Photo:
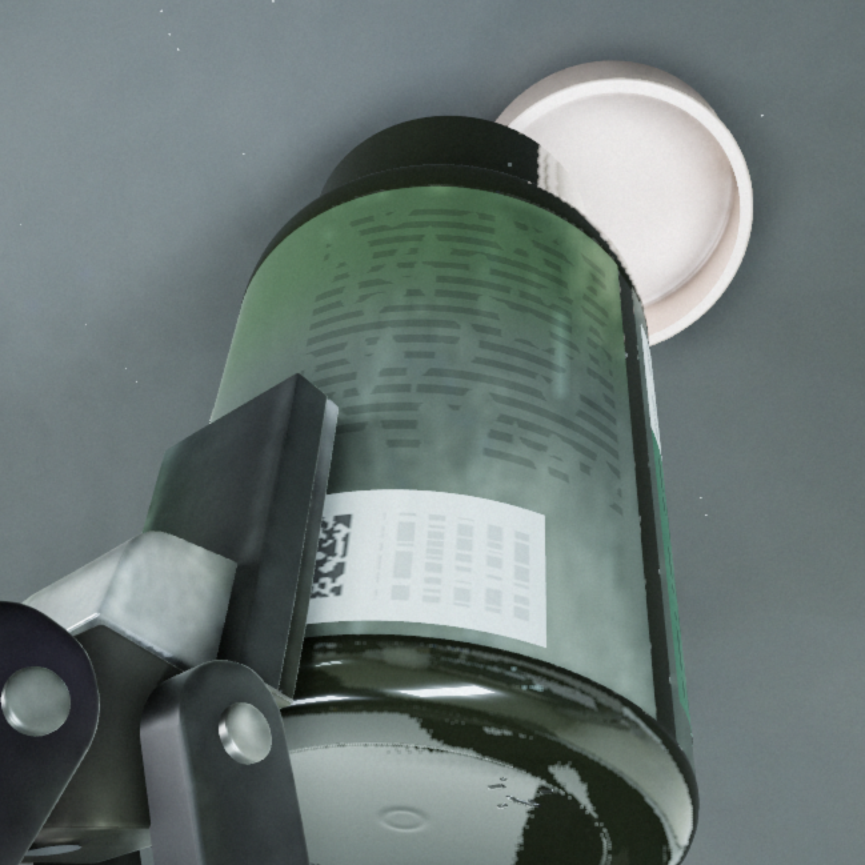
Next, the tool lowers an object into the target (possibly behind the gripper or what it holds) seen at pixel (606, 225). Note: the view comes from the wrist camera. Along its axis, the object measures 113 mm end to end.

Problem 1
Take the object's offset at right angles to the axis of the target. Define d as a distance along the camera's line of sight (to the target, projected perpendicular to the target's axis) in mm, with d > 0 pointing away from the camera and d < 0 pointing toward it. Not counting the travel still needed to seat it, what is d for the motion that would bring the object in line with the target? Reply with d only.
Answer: 7.0
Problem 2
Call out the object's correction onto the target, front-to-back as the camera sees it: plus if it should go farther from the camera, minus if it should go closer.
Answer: +7.0 mm
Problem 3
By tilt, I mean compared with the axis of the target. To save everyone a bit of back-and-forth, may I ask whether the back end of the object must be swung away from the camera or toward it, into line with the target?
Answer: Toward
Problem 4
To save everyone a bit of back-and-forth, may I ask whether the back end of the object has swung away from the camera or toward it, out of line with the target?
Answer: Away
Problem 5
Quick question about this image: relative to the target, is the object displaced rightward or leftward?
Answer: It's displaced leftward.
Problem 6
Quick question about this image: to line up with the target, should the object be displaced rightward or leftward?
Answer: It should be displaced rightward.
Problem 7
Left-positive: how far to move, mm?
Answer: -28.4 mm
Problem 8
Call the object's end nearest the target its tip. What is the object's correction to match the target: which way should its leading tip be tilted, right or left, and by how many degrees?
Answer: Left, 2 degrees
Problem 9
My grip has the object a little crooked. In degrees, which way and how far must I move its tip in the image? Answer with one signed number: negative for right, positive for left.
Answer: 2°
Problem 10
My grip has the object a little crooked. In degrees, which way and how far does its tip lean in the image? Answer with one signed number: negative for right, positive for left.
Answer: -2°
